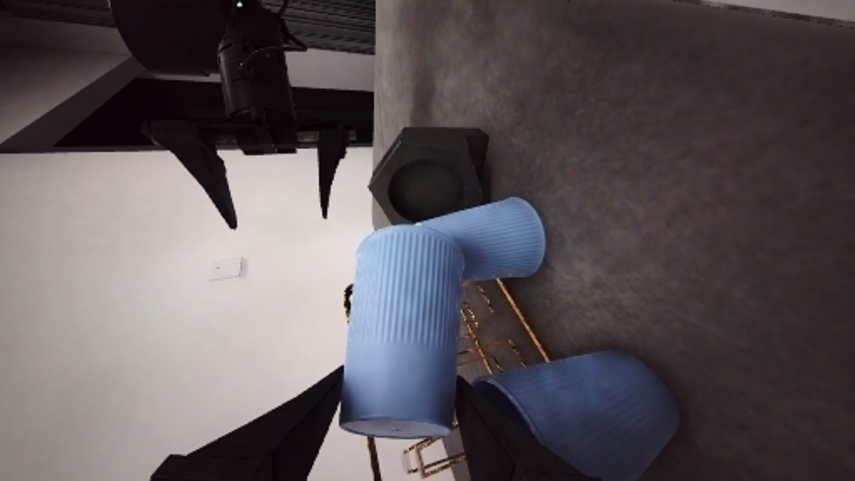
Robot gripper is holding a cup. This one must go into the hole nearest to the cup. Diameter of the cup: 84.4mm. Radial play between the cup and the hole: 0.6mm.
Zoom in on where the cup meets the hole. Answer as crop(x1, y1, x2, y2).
crop(190, 61, 610, 481)
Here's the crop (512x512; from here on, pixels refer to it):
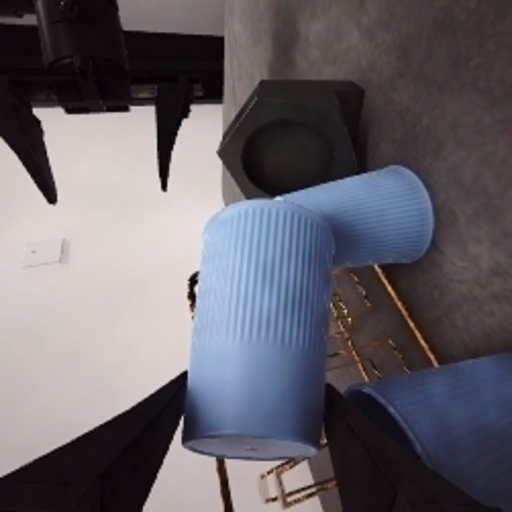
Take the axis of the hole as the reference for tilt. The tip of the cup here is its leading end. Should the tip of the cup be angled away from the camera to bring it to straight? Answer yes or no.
yes
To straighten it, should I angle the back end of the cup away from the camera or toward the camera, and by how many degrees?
Toward the camera, 2 degrees
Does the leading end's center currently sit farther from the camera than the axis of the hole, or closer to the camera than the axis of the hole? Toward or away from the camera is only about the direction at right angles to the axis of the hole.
closer
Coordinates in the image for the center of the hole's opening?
[288, 162]
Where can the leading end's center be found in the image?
[268, 246]
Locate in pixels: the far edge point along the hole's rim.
[284, 198]
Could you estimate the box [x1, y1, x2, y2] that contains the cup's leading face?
[202, 197, 334, 282]
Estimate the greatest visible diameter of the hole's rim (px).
94
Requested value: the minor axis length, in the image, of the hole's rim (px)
80
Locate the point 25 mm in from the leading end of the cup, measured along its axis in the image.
[266, 279]
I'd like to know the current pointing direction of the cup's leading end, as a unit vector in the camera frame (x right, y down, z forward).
[0.02, -0.71, 0.70]
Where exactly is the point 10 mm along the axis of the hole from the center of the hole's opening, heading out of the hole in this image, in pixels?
[288, 169]
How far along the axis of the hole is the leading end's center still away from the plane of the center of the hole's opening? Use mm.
Hard to tell at this size: probably 90 to 120 mm. A closer look would help.
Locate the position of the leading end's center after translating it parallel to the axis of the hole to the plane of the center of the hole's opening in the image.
[278, 154]
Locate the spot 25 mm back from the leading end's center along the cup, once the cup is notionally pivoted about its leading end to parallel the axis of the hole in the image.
[265, 278]
